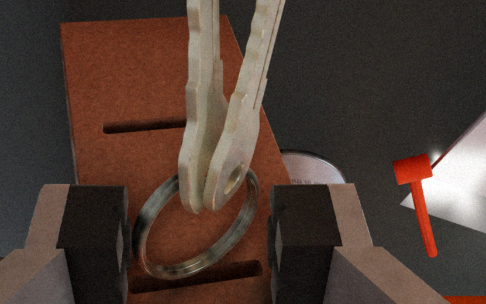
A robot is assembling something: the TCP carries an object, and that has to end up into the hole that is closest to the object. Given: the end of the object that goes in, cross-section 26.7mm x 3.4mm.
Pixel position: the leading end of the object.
[195, 268]
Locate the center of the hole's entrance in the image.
[196, 276]
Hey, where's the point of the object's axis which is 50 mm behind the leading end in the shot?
[208, 38]
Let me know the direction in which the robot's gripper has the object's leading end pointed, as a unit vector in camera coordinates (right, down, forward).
[-0.05, 0.77, 0.64]
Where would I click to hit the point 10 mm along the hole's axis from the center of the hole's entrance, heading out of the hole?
[201, 248]
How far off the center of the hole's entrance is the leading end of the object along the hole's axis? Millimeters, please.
3 mm
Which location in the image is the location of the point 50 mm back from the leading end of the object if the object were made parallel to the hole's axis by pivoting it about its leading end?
[227, 74]
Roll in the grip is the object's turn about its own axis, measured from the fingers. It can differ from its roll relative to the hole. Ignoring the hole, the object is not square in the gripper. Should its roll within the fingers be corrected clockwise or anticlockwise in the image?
Clockwise
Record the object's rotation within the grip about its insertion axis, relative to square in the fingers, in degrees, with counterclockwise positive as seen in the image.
+33°
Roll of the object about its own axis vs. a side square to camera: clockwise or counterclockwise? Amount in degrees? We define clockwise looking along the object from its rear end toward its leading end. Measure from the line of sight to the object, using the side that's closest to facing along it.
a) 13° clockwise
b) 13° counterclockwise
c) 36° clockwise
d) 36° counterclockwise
d
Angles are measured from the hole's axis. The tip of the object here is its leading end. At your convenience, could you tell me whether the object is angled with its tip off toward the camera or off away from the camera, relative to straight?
Toward
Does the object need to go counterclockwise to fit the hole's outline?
No
